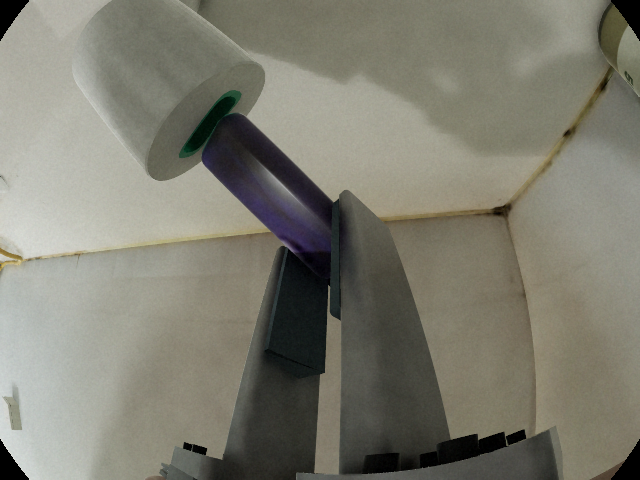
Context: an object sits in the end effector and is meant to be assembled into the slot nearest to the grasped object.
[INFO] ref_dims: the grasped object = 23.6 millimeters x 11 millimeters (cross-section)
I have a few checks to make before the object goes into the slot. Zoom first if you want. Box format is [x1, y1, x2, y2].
[130, 20, 380, 270]
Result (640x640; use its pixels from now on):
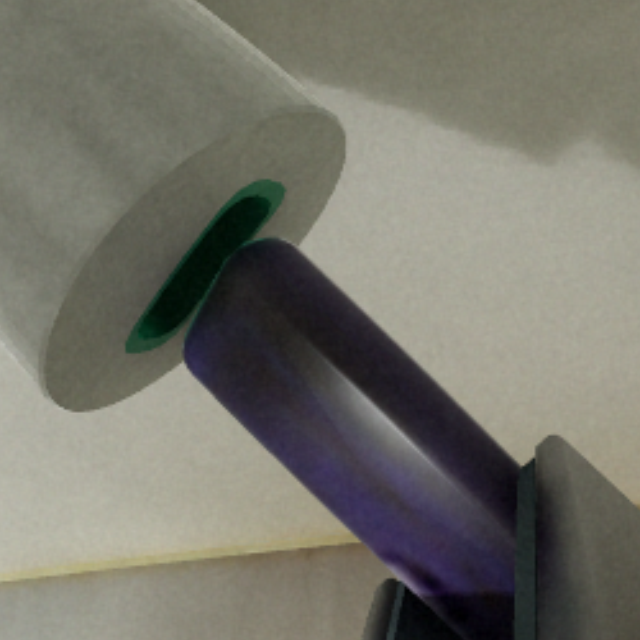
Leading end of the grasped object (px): [217, 289]
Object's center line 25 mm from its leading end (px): [345, 414]
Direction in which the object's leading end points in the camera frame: [-0.70, -0.69, -0.20]
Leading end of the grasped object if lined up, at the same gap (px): [213, 280]
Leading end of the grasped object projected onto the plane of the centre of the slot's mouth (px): [207, 278]
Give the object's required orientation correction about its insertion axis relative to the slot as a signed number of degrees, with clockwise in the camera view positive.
18°
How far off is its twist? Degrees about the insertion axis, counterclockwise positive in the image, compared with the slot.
+18
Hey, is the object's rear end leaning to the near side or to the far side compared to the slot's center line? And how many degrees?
1° to the near side
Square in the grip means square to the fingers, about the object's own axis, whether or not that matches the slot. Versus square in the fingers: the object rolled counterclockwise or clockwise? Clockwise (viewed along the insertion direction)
Counterclockwise
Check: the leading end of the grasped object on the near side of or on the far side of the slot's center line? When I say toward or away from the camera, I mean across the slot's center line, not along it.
Far side
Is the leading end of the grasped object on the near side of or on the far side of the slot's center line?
Far side
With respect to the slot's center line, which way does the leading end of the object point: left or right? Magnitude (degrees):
1° left
